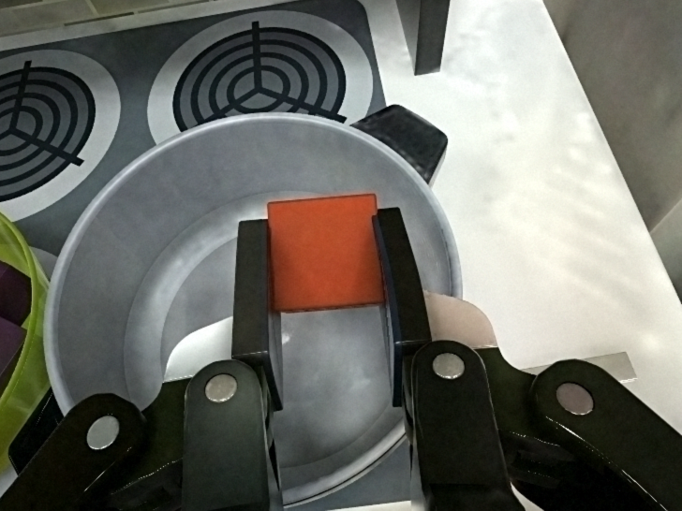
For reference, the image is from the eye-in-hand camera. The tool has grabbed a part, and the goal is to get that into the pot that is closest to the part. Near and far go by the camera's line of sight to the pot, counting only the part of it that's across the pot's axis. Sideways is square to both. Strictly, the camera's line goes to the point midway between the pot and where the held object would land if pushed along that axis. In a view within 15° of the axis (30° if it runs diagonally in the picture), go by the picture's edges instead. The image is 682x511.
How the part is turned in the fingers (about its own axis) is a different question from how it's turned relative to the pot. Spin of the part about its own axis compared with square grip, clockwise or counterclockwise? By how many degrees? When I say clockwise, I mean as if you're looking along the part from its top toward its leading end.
1° clockwise
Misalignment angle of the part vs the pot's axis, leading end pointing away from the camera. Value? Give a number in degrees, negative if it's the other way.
18
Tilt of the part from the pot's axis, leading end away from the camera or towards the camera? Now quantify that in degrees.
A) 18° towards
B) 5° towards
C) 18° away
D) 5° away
C
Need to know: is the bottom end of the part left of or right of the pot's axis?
right
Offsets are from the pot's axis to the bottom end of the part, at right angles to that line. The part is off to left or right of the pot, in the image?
Right
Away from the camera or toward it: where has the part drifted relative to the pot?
Toward it
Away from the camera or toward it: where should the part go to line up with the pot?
Away from it
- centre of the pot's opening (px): (246, 274)
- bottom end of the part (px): (328, 263)
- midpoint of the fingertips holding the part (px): (324, 245)
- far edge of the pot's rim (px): (192, 132)
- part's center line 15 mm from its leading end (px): (326, 256)
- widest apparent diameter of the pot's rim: 413 px
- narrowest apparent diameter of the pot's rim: 364 px
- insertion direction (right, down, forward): [0.11, 0.45, 0.88]
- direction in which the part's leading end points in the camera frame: [0.04, 0.15, 0.99]
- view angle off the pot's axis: 28°
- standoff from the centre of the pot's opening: 13.0 mm
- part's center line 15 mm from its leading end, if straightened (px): (322, 237)
